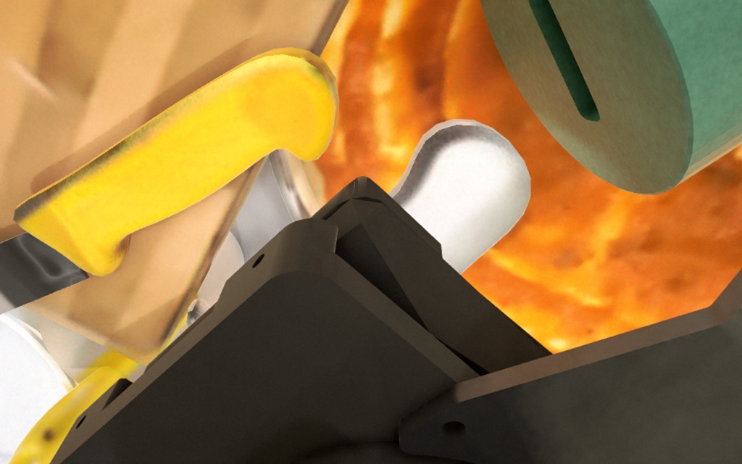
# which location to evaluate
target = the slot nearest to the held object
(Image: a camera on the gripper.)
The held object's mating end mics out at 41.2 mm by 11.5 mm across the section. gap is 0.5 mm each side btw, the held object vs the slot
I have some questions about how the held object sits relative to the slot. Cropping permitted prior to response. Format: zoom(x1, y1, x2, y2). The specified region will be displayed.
zoom(412, 0, 742, 330)
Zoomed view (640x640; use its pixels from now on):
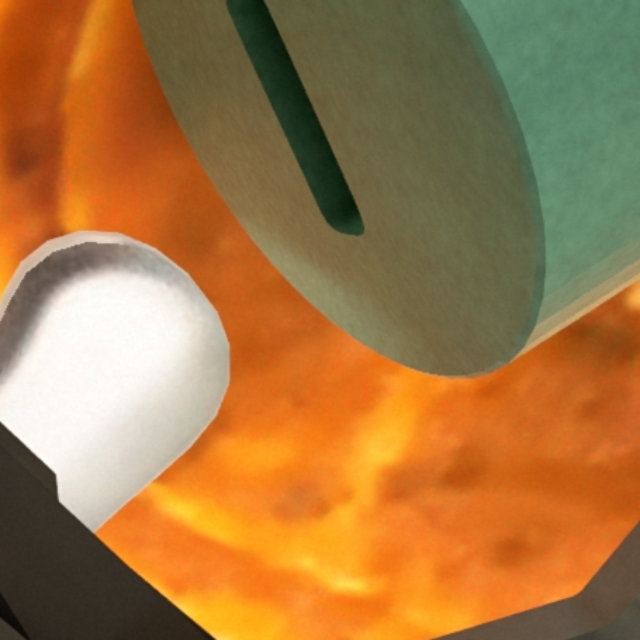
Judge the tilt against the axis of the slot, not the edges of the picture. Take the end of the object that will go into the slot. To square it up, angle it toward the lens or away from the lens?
Away from the lens
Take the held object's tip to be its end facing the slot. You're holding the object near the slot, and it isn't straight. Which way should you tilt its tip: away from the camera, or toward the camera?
away
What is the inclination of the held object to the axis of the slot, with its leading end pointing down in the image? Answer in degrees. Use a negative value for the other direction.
-7
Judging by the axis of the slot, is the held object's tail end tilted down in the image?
yes
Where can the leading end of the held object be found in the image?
[197, 285]
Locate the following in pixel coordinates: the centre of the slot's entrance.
[296, 116]
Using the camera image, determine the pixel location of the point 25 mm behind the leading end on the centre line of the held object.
[71, 387]
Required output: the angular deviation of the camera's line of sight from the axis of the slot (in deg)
66°
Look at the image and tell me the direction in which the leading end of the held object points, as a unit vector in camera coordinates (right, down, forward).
[0.74, -0.62, -0.26]
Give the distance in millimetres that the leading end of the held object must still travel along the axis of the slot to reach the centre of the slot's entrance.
25.9 mm
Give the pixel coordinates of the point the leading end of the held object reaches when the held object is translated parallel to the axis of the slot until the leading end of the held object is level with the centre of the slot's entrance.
[339, 193]
